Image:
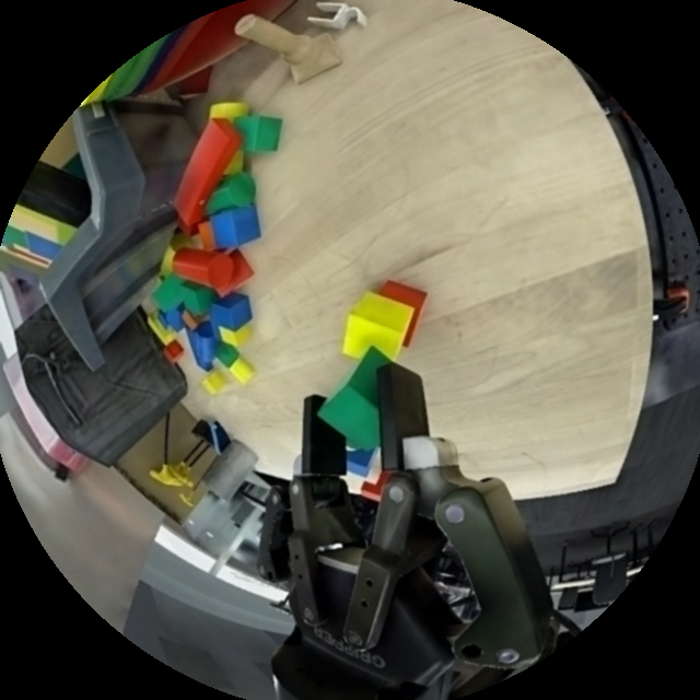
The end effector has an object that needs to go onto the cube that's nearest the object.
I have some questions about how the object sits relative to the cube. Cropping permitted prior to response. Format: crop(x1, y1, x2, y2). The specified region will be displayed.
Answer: crop(290, 260, 490, 460)
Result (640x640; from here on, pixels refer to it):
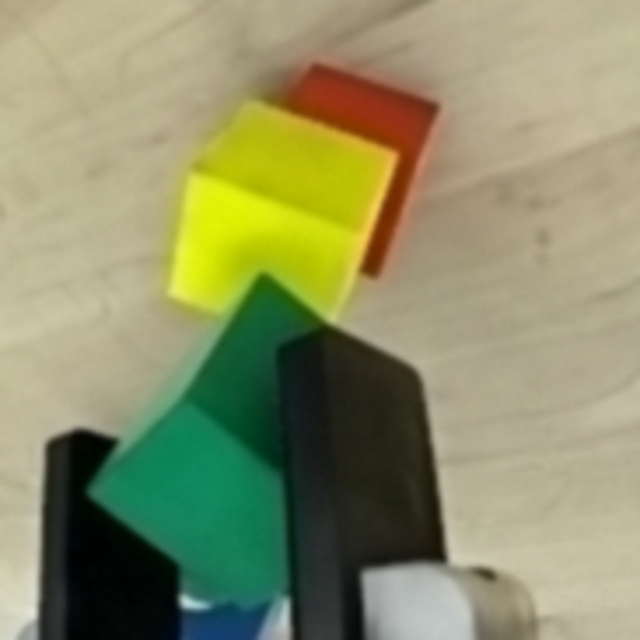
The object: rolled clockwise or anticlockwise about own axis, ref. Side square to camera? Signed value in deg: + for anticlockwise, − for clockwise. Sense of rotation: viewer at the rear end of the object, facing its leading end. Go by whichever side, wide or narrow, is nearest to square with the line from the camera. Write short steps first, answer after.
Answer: Across its leading end, its midline runs from (212,322) to (357,439)
Square to the camera, that would run from (201,340) to (372,423)
So it's rolled about 17° clockwise
Final answer: -17
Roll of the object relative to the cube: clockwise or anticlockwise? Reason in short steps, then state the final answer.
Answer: Across its leading end, its midline runs from (212,322) to (357,439)
Matched to the cube, that would run from (199,346) to (375,418)
So it's rolled about 22° clockwise
Final answer: clockwise
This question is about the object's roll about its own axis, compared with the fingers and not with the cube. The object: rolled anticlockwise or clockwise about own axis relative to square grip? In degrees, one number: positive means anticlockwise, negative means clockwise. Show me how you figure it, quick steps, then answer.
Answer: Across its leading end, its midline runs from (212,322) to (357,439)
Square in the fingers, that would run from (230,309) to (338,448)
So it's rolled about 17° anticlockwise
Final answer: +17
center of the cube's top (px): (256,268)
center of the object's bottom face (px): (286,382)
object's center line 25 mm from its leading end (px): (228,497)
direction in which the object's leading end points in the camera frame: [0.39, -0.53, 0.75]
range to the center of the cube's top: 13.6 cm
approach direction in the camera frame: [0.41, -0.58, 0.71]
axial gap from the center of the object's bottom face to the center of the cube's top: 17.8 mm
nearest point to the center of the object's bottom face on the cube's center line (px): (215,333)
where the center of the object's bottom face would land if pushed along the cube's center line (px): (320,313)
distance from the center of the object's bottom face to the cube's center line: 13.4 mm
